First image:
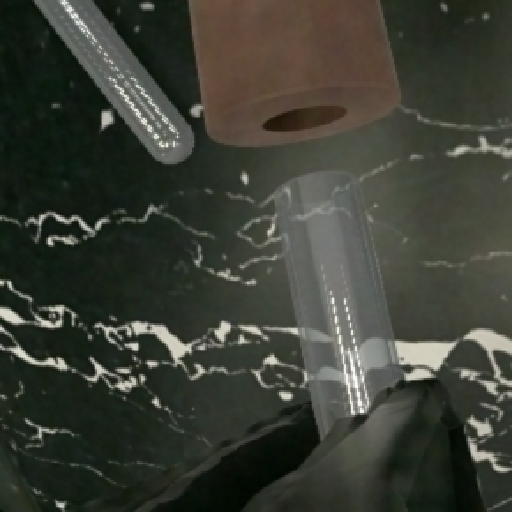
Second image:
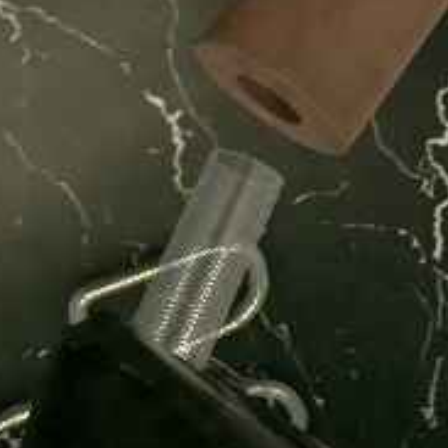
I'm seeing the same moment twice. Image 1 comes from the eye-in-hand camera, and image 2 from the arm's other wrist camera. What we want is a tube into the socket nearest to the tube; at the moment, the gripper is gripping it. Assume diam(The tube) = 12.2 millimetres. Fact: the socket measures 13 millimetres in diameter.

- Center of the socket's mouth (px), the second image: (268, 100)
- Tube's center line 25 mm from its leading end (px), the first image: (352, 365)
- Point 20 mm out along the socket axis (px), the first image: (329, 250)
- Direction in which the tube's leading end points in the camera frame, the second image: [0.37, -0.85, 0.37]

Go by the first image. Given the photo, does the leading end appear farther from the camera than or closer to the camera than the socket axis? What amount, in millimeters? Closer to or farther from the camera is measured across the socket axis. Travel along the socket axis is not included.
Closer, 4 mm
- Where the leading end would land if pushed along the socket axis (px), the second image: (289, 110)
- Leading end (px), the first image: (316, 189)
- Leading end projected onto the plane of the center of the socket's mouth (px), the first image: (302, 111)
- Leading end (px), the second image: (247, 168)

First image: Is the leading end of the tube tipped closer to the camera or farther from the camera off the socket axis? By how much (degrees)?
Farther, 14°
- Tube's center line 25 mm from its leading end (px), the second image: (179, 319)
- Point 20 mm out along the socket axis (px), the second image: (194, 201)

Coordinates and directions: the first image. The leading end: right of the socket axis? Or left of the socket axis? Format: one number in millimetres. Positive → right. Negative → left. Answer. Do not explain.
0
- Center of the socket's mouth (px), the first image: (304, 119)
